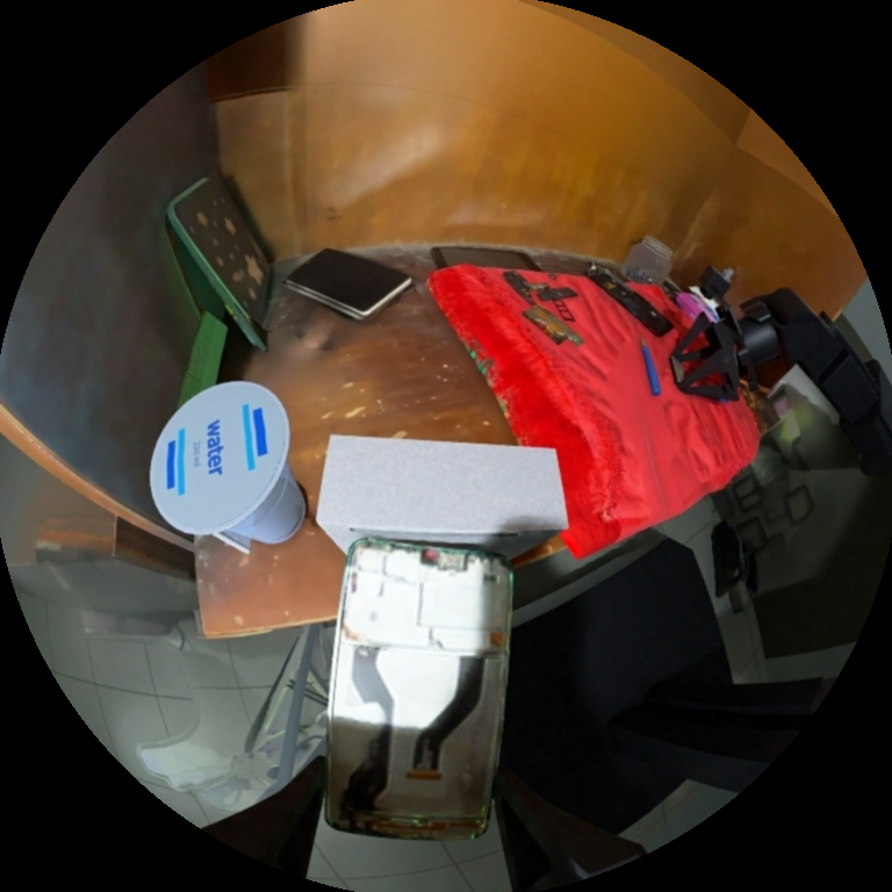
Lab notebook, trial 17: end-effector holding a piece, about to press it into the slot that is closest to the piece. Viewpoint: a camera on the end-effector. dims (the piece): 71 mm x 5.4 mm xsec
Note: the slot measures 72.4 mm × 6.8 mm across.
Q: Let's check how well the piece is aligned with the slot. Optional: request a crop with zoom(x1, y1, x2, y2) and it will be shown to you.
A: zoom(190, 410, 630, 850)
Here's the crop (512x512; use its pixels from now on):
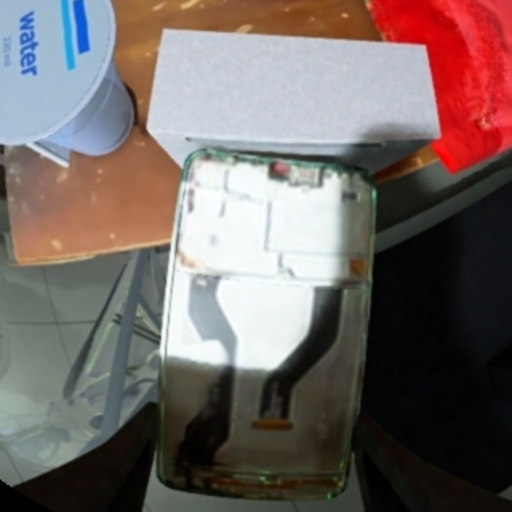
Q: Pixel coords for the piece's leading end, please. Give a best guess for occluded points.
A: [282, 159]
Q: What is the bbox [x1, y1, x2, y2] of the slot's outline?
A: [185, 137, 388, 147]
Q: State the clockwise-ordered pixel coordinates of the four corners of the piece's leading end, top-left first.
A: [195, 146], [368, 165], [363, 168], [197, 149]
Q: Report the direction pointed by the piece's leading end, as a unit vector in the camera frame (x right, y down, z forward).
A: [0.08, -0.86, 0.50]
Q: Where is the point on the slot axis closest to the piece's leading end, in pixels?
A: [288, 156]
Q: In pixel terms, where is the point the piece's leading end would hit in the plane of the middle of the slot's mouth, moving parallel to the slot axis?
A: [282, 149]
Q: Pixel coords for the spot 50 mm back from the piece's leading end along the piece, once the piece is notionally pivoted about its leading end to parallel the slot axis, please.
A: [283, 294]
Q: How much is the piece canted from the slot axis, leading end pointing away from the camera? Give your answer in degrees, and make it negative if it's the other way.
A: 0
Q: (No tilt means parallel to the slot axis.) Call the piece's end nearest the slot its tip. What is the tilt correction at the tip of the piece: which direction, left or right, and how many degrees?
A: Left, 5°
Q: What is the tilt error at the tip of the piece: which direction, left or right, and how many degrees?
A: Right, 5°
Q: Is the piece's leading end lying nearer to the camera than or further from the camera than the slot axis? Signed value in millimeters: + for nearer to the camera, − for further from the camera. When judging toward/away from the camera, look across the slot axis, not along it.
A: -7
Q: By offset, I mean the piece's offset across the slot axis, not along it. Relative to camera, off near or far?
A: Far
